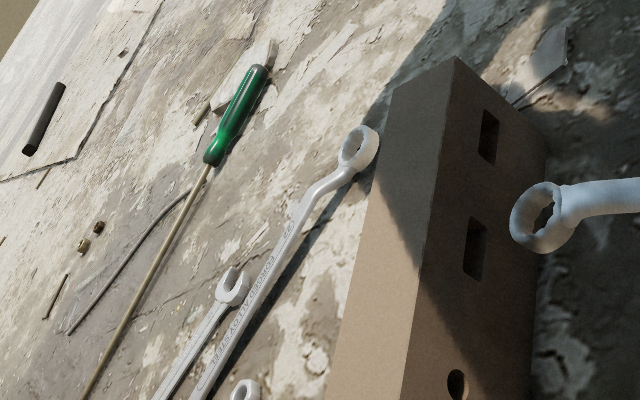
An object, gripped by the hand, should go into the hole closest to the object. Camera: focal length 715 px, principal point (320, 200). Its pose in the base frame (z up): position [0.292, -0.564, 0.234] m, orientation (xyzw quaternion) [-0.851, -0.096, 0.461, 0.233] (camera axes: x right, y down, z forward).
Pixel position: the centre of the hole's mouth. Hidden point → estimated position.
(475, 248)
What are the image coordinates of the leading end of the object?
(517, 229)
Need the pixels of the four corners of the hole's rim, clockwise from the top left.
(469, 214), (487, 227), (481, 283), (461, 270)
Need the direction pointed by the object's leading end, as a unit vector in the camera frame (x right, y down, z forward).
[-0.56, 0.38, 0.73]
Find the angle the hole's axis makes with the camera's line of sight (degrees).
54
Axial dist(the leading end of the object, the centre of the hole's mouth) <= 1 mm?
No
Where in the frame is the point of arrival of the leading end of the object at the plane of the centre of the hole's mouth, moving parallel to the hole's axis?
(474, 242)
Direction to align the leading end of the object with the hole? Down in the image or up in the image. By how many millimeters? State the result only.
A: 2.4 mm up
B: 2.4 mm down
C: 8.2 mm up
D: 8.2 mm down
B
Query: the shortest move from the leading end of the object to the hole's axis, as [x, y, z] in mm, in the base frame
[0.6, -2.4, -0.8]
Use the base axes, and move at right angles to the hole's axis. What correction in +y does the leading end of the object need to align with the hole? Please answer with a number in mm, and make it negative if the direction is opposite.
-2.4
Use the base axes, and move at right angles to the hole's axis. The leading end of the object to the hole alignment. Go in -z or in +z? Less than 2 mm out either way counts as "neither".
neither
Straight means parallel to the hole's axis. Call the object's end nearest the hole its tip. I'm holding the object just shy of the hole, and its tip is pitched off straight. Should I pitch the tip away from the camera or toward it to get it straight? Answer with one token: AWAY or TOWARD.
TOWARD
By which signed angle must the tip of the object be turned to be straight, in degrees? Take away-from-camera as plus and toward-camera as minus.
-3°
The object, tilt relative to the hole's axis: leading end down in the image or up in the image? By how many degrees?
7° down
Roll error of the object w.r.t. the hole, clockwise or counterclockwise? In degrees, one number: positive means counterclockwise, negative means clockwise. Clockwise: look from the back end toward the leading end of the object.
2
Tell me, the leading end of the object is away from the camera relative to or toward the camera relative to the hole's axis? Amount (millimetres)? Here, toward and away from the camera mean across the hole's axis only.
0.9 mm away
